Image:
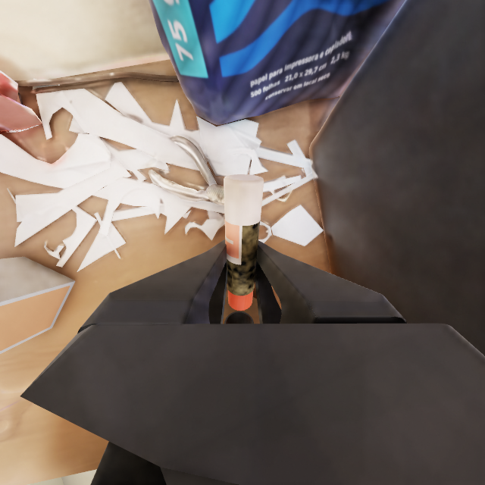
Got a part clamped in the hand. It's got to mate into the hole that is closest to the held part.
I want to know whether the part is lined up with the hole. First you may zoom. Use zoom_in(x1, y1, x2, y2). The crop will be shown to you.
zoom_in(170, 200, 340, 370)
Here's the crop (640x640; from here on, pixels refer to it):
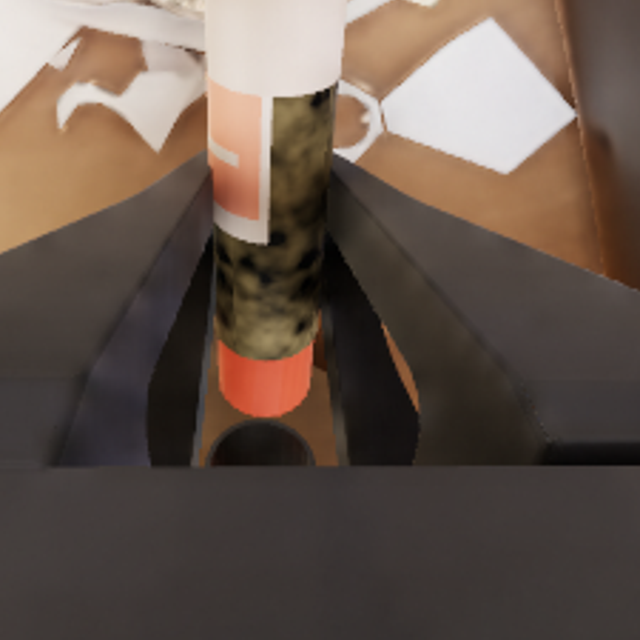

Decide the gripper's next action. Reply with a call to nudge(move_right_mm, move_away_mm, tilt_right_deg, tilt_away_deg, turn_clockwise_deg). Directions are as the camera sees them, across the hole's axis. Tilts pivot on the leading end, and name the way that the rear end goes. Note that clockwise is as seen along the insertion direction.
nudge(-0.3, -2.3, 0, 0, 0)
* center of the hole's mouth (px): (260, 467)
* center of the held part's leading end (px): (264, 381)
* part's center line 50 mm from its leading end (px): (271, 145)
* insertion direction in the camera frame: [-0.03, 0.86, 0.51]
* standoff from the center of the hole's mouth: 23 mm
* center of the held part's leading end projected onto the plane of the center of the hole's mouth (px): (262, 456)
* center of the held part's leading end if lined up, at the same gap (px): (262, 391)
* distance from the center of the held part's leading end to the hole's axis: 2 mm
